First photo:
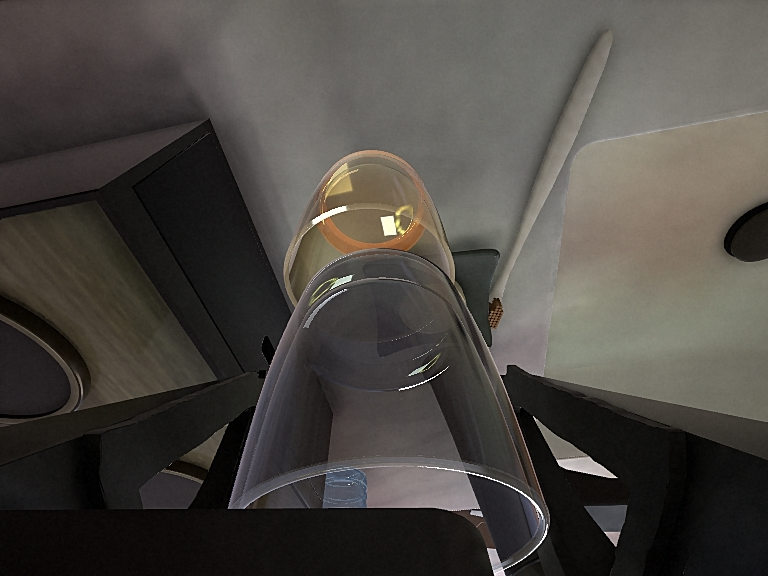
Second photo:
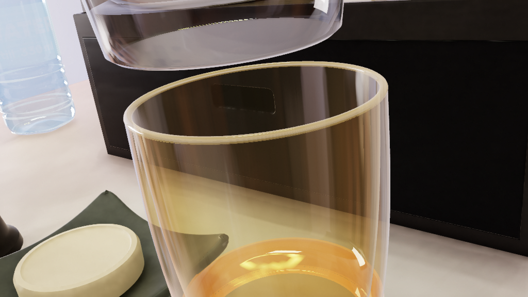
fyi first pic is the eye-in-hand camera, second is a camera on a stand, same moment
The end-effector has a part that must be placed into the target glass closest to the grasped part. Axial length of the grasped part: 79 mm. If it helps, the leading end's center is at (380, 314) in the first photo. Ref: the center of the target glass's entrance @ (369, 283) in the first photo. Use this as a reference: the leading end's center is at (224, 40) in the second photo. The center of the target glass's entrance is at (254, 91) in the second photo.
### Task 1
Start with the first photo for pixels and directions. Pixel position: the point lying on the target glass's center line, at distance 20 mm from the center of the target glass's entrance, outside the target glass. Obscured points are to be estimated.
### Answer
(368, 315)
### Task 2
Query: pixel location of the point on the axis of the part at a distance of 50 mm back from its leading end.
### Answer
(384, 428)
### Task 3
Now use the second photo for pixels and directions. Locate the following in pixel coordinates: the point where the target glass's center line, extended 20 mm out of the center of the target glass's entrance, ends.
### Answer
(245, 17)
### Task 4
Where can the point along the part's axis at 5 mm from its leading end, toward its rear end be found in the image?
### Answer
(221, 21)
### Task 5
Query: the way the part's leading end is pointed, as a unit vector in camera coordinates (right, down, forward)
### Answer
[0.12, 0.91, 0.39]
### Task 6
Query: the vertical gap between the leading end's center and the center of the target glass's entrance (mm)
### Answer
14.6 mm
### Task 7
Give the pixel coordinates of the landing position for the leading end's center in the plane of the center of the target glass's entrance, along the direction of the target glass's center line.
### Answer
(232, 93)
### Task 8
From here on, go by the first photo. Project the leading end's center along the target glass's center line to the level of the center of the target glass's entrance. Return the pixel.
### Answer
(380, 291)
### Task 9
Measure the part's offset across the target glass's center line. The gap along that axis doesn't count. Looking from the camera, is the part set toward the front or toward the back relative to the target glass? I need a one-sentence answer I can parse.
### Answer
It is set toward the back.
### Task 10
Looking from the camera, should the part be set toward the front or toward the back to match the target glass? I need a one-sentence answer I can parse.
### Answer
It should be set toward the front.
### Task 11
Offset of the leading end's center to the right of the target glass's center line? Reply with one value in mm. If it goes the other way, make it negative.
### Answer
4.6
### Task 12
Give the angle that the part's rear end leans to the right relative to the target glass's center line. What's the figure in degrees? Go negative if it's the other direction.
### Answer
1
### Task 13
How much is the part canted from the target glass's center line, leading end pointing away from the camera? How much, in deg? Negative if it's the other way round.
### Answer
1
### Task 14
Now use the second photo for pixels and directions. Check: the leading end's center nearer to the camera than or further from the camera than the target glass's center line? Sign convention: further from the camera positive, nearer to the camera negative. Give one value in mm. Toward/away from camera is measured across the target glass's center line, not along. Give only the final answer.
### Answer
0.6
